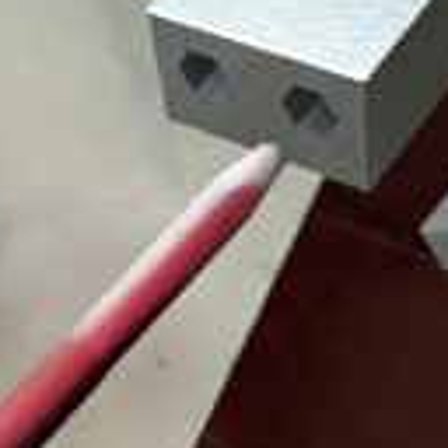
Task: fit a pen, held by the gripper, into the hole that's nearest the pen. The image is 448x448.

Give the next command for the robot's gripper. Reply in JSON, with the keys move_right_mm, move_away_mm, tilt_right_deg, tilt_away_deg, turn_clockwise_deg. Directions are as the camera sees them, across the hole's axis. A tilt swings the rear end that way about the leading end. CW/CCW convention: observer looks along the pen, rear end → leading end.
{"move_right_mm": -0.3, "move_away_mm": 0.2, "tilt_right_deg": 3, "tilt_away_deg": -2, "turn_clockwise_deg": 0}
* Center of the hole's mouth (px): (308, 111)
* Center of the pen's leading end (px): (282, 146)
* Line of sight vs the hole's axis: 53 degrees
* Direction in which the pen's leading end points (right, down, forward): [0.65, -0.69, 0.31]
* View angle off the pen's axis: 57 degrees
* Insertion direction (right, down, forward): [0.60, -0.72, 0.35]
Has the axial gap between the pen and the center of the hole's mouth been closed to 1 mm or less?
No
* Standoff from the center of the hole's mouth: 8.8 mm
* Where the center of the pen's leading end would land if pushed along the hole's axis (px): (310, 111)
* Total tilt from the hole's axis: 4 degrees
